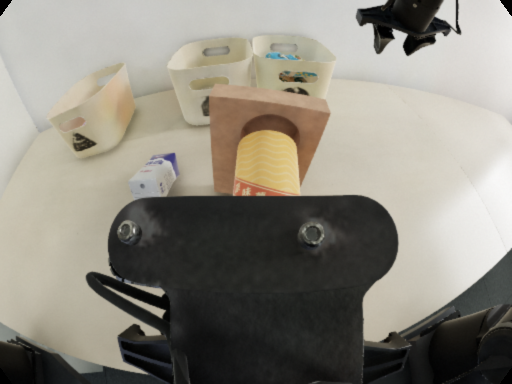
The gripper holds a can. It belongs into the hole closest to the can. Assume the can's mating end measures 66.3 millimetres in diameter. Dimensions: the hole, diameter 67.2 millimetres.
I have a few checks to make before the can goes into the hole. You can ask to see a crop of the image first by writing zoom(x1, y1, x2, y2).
zoom(190, 80, 330, 220)
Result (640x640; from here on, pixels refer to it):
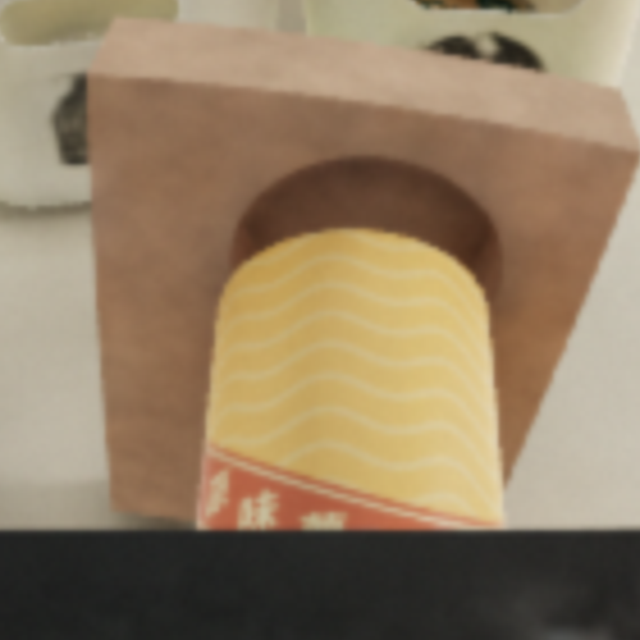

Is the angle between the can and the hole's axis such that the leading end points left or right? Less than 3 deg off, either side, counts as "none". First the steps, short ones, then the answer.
Leading end at (352, 322)
50 mm back along its center line: (350, 501)
If it were straight, that would be at (345, 481)
The difference has a component of 6.7 px right
At about 4.62 px/mm, that's 6.7 / 4.62 = 1.5 mm
Its rear end leans asin(1.5 / 50) = 2° that way, so its leading end points left
Answer: none

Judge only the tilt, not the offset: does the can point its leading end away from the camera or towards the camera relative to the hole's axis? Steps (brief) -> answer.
If it were straight, the can would be seen about 42° from end-on
It's seen about 51° from end-on
Its rear end leans 51 - 42 = 9° away from the camera, so its leading end points towards the camera
Answer: Towards

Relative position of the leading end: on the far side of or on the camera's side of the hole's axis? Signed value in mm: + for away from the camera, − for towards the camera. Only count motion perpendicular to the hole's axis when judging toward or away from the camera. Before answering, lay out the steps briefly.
Leading end at (352, 322), hole at (366, 271)
Gap along the axis ≈ 8.3 mm
Pushed straight in, it lands at (353, 300)
Its miss has a component of 30.0 px away from the camera
Scale that way ≈ 3.04 px/mm
Offset = 30.0 / 3.04 = 9.9 mm
Answer: 9.9
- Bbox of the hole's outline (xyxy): [229, 157, 503, 366]
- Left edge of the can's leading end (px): (218, 320)
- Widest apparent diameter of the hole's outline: 273 px
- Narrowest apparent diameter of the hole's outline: 209 px
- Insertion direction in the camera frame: [0.07, -0.80, 0.59]
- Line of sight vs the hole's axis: 39 deg
